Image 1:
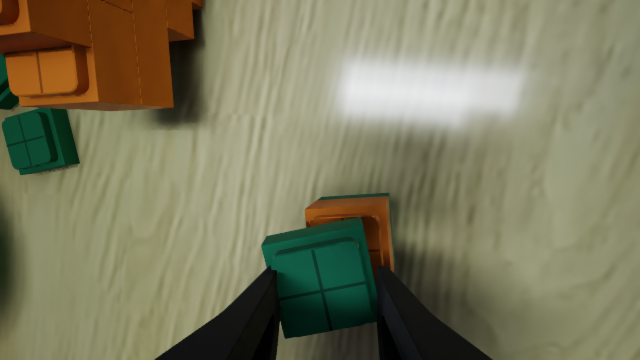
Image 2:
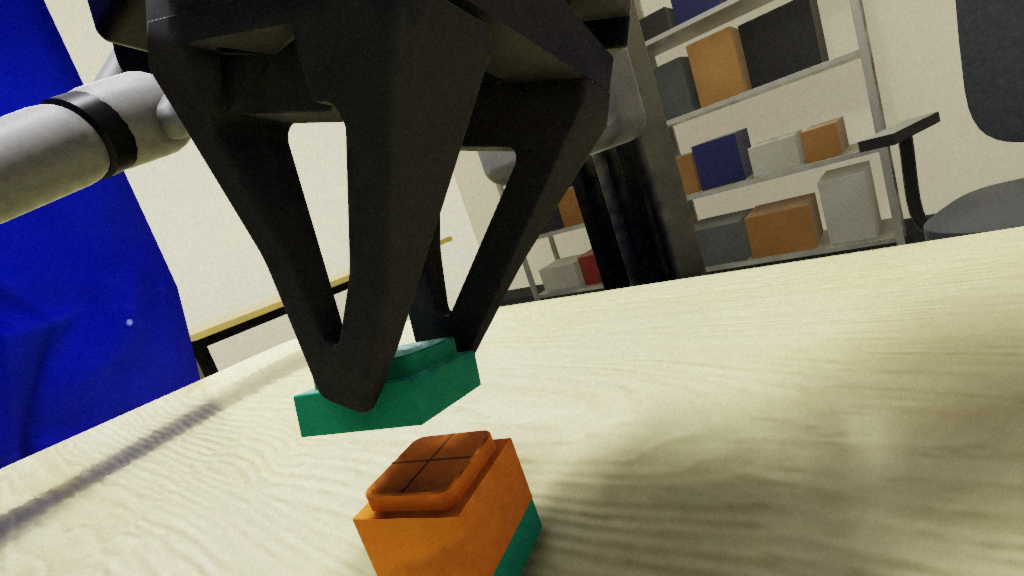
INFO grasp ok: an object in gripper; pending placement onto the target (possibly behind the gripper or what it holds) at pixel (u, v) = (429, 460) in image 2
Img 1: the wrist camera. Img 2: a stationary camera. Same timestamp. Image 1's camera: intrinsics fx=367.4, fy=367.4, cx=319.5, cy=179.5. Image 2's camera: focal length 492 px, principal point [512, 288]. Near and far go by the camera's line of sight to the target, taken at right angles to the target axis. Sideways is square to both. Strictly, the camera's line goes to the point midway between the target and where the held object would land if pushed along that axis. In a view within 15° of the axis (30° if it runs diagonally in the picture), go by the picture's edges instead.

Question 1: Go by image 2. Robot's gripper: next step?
Swing the object's rear end 10° left and 7° towards the camera, pivoting on its leading end. Roll it 6° clockwise, as seen from its rear end. Shift the object 2.4 mm right and 4.1 mm away from the camera. Then guide it straight on.
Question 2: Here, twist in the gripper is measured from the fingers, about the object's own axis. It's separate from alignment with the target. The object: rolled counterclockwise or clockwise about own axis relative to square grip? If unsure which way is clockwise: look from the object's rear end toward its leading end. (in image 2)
counterclockwise
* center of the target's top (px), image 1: [345, 251]
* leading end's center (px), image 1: [323, 271]
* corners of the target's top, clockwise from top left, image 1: [307, 218], [378, 214], [384, 285], [314, 285]
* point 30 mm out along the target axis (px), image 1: [328, 283]
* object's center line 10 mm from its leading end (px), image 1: [322, 284]
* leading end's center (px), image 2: [398, 408]
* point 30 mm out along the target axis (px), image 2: [387, 355]
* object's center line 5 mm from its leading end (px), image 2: [394, 389]
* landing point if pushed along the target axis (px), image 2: [423, 470]
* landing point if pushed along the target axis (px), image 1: [333, 254]
